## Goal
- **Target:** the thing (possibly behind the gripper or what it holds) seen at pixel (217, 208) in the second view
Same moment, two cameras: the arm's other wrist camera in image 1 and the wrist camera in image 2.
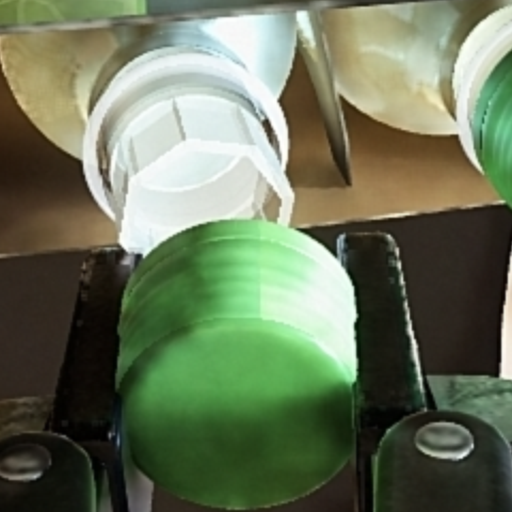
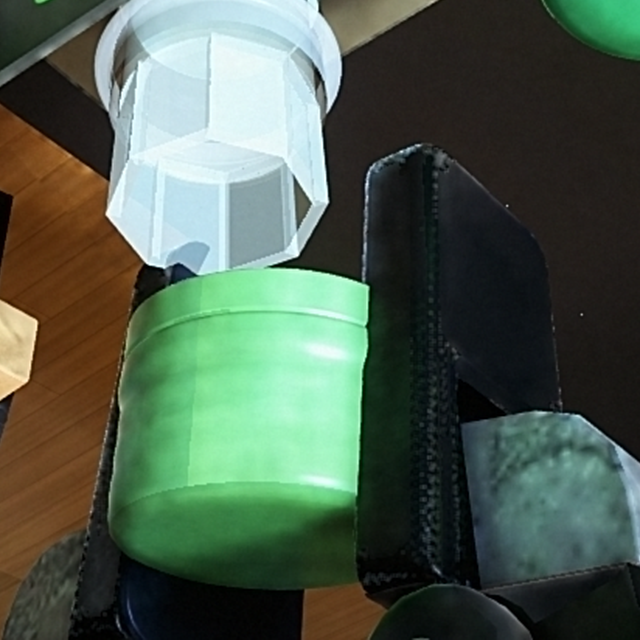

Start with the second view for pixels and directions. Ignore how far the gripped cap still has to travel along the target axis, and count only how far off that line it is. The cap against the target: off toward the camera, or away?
away
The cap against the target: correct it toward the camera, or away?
toward the camera
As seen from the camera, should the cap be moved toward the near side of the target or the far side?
near
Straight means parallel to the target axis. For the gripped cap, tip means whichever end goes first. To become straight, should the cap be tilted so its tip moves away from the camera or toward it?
It should be tilted so its tip moves away from the camera.
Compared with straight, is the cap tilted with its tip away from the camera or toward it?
It's tilted with its tip toward the camera.
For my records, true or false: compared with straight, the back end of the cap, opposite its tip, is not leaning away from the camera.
False
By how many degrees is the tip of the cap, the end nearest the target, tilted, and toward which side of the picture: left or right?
4° to the right
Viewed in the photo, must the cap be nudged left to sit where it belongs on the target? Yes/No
Yes
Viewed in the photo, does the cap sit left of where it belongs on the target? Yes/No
No
